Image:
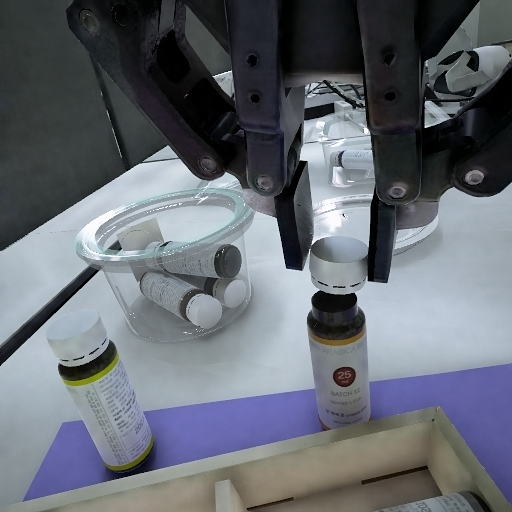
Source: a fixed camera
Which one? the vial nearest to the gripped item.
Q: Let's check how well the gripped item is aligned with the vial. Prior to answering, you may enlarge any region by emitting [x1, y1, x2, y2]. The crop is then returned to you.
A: [280, 230, 400, 350]
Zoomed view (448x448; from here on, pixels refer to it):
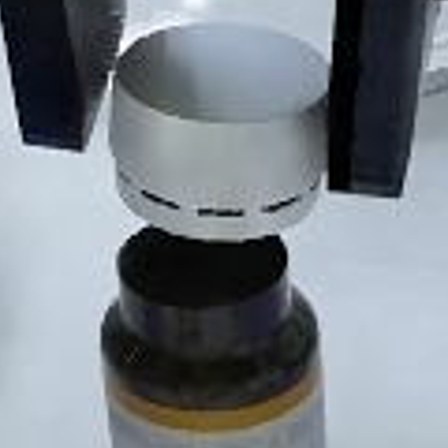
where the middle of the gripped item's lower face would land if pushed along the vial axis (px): (223, 271)
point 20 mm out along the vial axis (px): (186, 94)
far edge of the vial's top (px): (197, 212)
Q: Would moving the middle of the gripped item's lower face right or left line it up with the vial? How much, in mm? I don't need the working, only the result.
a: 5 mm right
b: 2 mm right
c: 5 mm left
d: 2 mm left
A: d
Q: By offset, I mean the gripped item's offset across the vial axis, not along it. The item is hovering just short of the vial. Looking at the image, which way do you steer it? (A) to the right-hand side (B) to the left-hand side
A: B
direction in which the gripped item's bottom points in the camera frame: [0.06, 0.87, 0.49]
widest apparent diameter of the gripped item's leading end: 206 px
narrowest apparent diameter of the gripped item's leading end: 109 px
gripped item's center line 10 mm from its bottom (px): (220, 99)
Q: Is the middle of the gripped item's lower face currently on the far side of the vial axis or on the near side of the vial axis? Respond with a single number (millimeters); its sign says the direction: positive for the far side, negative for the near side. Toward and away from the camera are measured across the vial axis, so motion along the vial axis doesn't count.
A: -3
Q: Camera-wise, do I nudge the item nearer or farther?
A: farther
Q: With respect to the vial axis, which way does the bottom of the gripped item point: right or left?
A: left
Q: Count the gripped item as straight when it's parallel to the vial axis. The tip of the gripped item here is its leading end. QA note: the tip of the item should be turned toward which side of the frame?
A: Right
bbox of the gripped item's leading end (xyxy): [115, 132, 320, 242]
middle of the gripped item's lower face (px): (216, 183)
